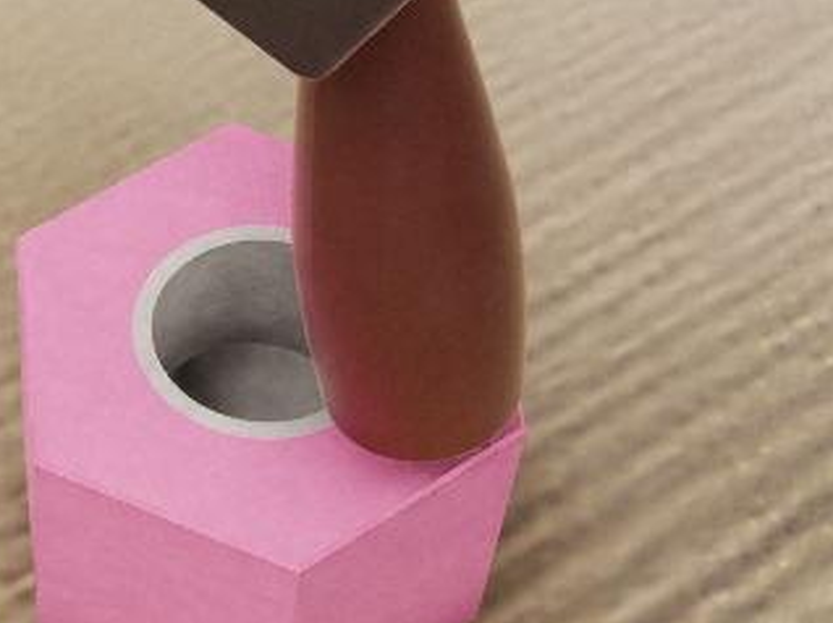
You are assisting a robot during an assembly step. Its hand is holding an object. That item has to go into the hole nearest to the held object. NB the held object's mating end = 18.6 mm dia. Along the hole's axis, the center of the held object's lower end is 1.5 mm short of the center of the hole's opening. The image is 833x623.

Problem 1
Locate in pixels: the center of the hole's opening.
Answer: (263, 328)

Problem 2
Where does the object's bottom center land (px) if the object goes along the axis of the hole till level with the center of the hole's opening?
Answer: (420, 396)

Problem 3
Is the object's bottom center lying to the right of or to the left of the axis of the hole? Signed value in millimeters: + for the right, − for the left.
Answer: 14

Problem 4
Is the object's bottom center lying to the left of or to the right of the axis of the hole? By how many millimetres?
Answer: 14 mm right

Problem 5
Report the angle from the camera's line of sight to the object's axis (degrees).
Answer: 39

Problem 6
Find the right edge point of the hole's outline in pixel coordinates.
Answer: (375, 345)

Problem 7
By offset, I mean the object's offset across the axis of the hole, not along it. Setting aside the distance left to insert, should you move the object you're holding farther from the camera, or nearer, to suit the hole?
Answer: Farther

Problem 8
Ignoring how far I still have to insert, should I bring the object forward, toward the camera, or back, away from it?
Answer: I should bring it back.

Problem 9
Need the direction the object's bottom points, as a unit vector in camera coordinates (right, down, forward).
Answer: [0.18, 0.65, 0.74]

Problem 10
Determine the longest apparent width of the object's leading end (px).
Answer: 204

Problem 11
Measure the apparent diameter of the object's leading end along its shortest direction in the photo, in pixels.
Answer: 157

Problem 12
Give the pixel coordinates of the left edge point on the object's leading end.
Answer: (321, 382)

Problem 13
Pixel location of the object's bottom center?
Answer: (422, 387)

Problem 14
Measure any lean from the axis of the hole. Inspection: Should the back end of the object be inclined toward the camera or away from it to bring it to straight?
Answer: The back end should be inclined 3° toward the camera.

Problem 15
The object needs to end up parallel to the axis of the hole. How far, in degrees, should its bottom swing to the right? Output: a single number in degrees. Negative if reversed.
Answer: -10

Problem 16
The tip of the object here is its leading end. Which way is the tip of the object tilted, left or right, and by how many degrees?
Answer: Right, 10 degrees
